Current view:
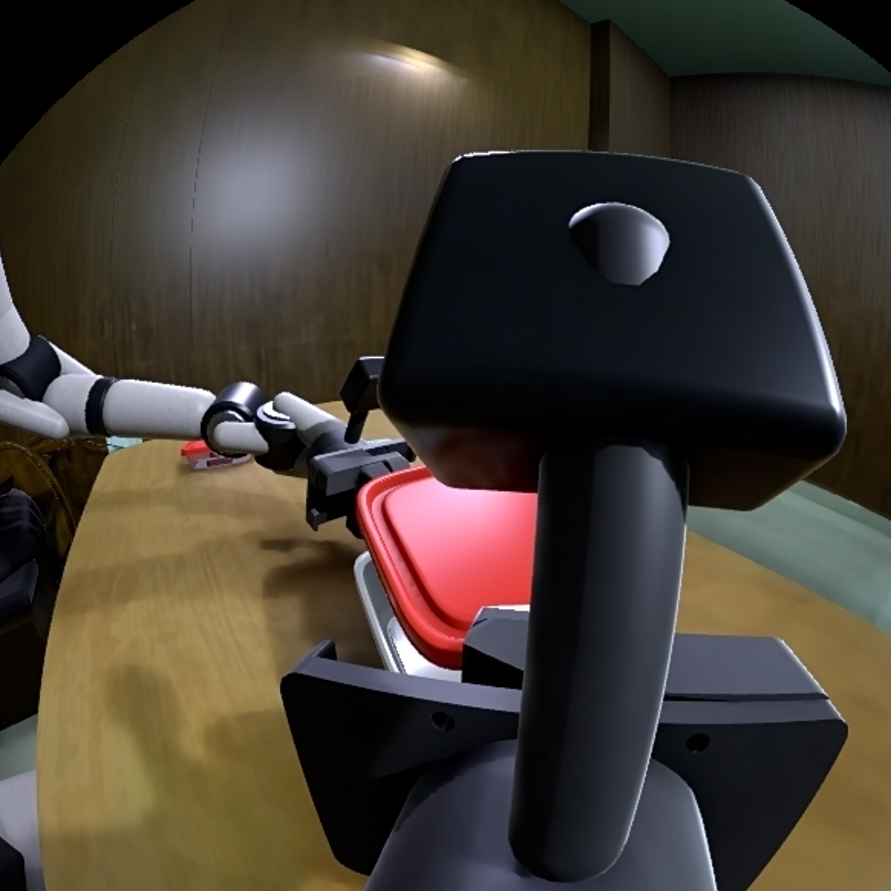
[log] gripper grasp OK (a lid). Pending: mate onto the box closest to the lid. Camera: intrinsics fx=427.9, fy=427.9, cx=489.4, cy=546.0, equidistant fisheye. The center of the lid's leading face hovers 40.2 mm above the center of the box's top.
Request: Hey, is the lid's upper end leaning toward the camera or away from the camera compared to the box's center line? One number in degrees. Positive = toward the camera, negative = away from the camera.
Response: 9
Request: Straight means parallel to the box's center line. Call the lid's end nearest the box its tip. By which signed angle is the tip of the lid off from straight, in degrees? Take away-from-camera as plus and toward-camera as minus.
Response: +9°
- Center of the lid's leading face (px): (486, 533)
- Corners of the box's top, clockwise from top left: (345, 550), (502, 524), (633, 650), (409, 726)
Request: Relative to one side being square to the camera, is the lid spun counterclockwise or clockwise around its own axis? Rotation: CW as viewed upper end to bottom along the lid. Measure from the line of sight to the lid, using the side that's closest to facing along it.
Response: Counterclockwise
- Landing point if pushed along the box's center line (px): (482, 596)
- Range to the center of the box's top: 24.4 cm
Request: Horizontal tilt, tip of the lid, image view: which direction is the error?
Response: Right
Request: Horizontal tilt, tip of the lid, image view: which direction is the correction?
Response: Left
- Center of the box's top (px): (469, 595)
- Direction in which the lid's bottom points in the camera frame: [0.01, 0.79, 0.61]
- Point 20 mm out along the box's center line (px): (471, 566)
